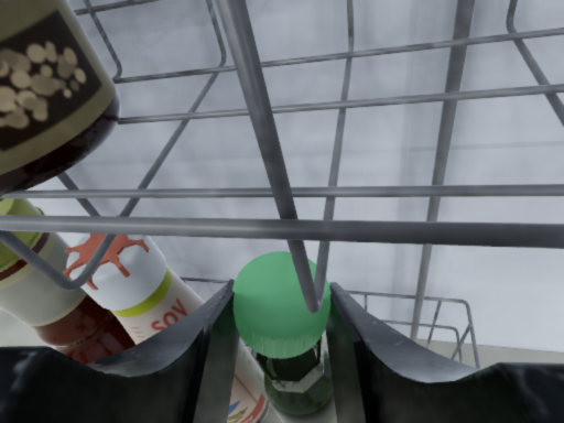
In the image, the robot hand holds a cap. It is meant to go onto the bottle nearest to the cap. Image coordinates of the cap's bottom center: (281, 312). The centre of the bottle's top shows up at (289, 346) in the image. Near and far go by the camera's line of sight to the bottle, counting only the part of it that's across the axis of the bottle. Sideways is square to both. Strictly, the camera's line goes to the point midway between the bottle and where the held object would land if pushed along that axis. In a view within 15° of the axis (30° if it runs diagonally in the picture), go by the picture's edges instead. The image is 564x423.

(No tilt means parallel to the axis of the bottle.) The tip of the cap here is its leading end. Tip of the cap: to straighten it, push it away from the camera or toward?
Toward
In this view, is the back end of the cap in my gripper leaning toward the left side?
No
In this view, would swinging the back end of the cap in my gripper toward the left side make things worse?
No
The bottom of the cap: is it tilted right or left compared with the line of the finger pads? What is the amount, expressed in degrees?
0°
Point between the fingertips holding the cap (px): (281, 279)
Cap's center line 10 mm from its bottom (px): (281, 299)
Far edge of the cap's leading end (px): (266, 275)
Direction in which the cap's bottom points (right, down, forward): [-0.01, 0.70, 0.72]
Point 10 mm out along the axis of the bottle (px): (285, 337)
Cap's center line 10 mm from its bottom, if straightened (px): (276, 299)
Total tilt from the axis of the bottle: 11°
